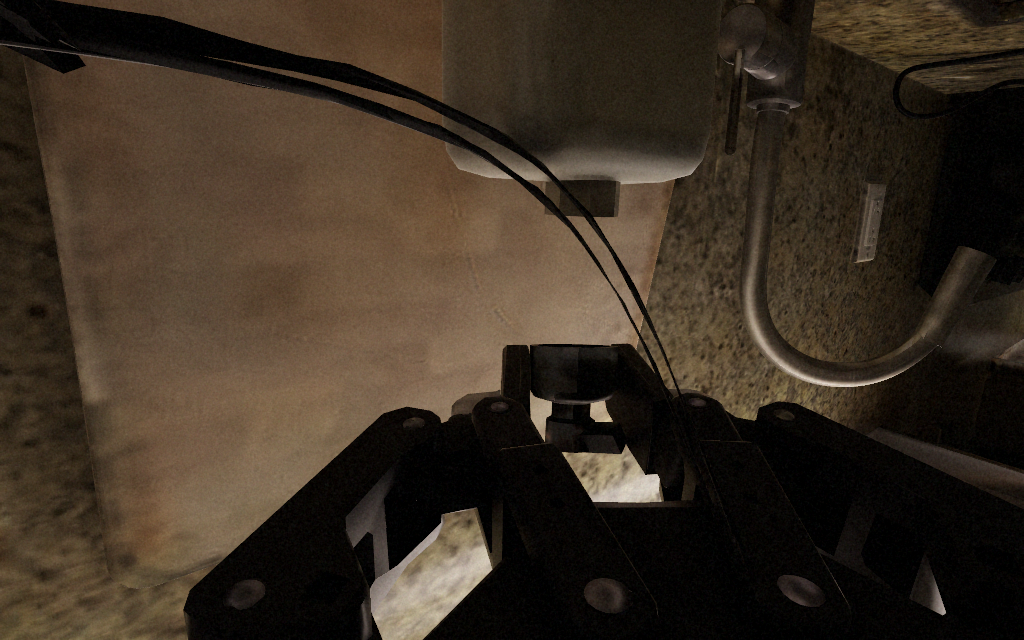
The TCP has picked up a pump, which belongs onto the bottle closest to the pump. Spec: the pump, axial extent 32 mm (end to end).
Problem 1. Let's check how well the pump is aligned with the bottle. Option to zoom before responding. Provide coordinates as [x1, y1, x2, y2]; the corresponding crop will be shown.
[360, 140, 780, 560]
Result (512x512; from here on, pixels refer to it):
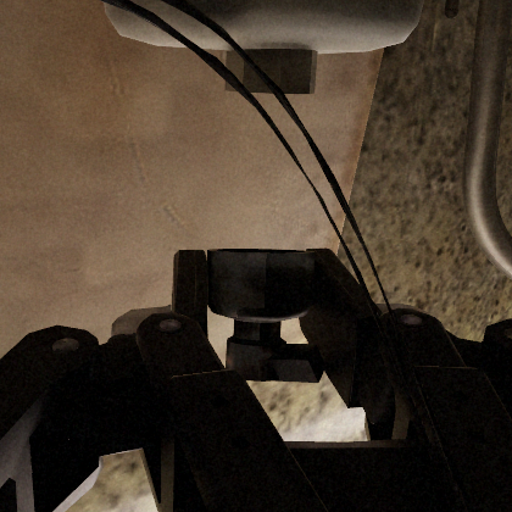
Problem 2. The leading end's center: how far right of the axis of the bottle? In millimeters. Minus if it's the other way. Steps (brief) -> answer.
Leading end at (260, 248), bottle at (269, 91)
Gap along the axis ≈ 37.0 mm
Pushed straight on, it lands at (269, 91)
Its miss has a component of 0.1 px left
Scale that way ≈ 4.51 px/mm
Offset = 0.1 / 4.51 = 0.0 mm
Answer: 0.0
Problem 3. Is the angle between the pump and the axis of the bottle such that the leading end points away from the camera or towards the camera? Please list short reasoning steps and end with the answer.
Leading end at (260, 248)
30 mm back along its center line: (254, 373)
If it were straight, that would be at (253, 364)
The difference has a component of 10.3 px towards the camera
At about 1.77 px/mm, that's 10.3 / 1.77 = 5.8 mm
Its rear end leans asin(5.8 / 30) = 11° that way, so its leading end points away from the camera
Answer: away
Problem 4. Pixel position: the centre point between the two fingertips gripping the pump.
(252, 281)
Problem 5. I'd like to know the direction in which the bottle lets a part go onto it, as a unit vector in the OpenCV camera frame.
[0.03, -0.97, -0.22]
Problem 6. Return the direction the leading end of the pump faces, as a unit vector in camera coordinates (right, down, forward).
[0.04, -1.00, -0.03]
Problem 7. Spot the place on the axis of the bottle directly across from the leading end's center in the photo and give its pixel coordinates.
(260, 253)
